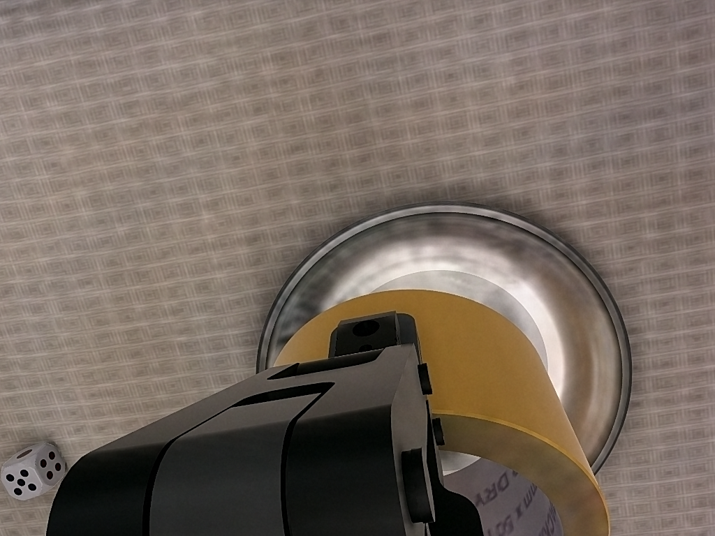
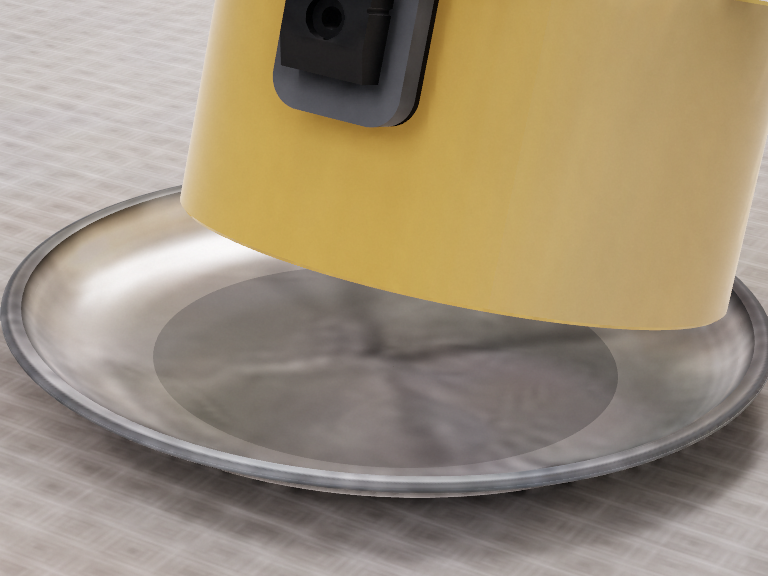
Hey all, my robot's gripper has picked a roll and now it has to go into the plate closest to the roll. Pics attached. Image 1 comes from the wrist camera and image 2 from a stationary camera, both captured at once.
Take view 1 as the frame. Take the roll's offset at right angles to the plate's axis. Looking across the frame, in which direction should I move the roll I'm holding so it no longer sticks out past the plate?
To the right.
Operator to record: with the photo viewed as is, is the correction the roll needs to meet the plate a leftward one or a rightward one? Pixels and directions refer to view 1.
Rightward
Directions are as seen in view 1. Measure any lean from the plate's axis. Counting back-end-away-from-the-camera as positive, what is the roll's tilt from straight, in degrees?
14.7 degrees
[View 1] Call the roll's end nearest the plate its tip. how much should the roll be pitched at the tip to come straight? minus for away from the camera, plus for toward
-14.7°
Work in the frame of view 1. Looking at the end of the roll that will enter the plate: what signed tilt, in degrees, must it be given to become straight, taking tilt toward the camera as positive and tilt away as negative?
-14.7°
